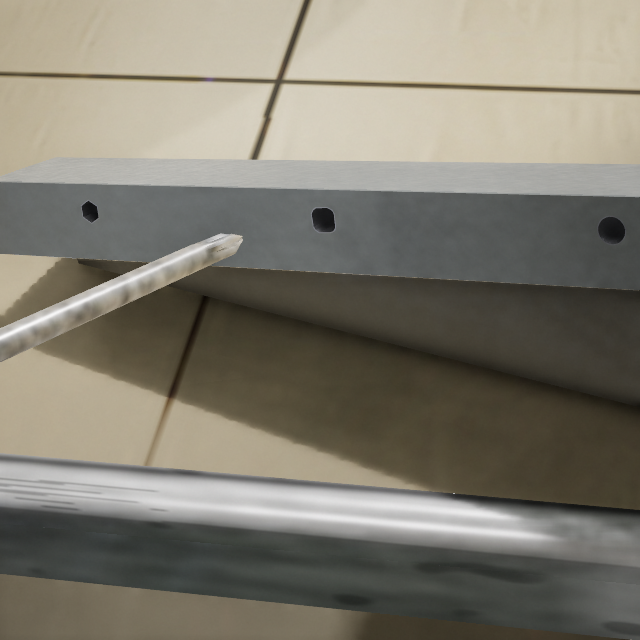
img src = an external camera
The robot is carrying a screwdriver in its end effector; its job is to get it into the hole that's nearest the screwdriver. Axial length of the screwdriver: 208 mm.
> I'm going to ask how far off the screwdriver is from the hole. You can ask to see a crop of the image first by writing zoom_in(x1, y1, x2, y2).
zoom_in(150, 150, 350, 350)
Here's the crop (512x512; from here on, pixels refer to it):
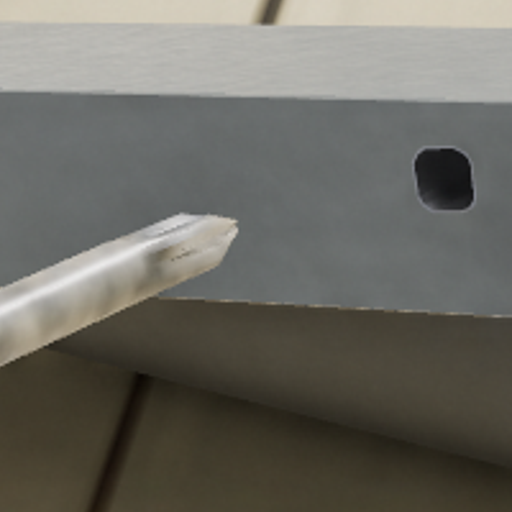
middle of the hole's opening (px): (444, 179)
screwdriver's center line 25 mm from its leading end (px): (59, 302)
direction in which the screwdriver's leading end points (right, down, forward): [0.51, -0.29, 0.81]
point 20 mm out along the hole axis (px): (328, 237)
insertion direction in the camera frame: [0.52, -0.31, 0.80]
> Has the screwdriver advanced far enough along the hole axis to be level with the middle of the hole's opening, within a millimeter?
no
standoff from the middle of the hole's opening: 31.7 mm
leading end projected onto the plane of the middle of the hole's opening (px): (423, 135)
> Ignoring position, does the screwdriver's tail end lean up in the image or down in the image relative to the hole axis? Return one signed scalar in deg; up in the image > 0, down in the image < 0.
1
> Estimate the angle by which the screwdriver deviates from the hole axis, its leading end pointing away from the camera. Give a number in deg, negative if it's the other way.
1
